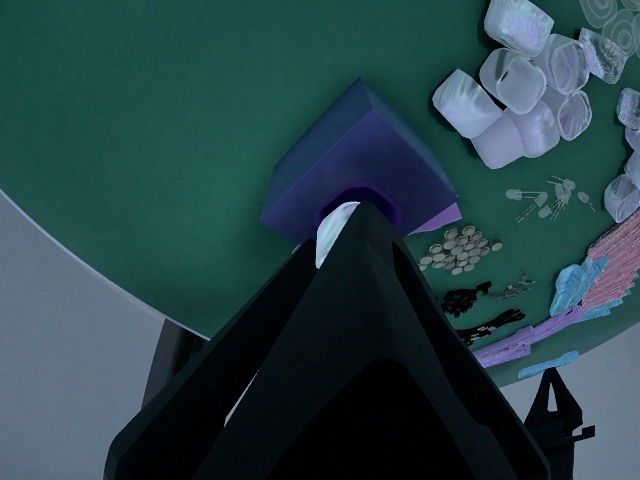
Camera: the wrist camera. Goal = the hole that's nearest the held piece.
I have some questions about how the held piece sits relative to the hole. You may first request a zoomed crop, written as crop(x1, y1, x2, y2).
crop(260, 130, 410, 280)
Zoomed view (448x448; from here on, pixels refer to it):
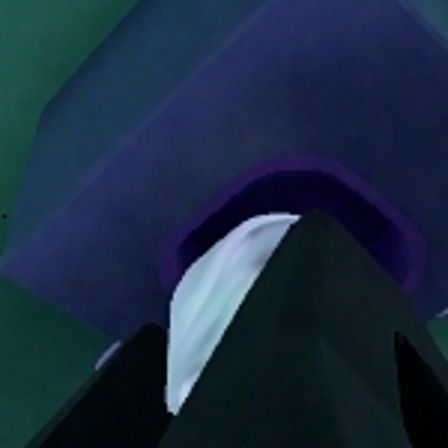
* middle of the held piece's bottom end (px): [274, 277]
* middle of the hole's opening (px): [293, 266]
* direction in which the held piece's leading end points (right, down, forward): [0.01, -0.73, 0.68]
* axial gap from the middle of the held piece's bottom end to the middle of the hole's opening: 1 mm
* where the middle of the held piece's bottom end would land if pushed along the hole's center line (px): [273, 269]
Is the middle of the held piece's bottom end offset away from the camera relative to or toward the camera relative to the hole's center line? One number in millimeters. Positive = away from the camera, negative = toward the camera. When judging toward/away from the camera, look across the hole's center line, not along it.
0
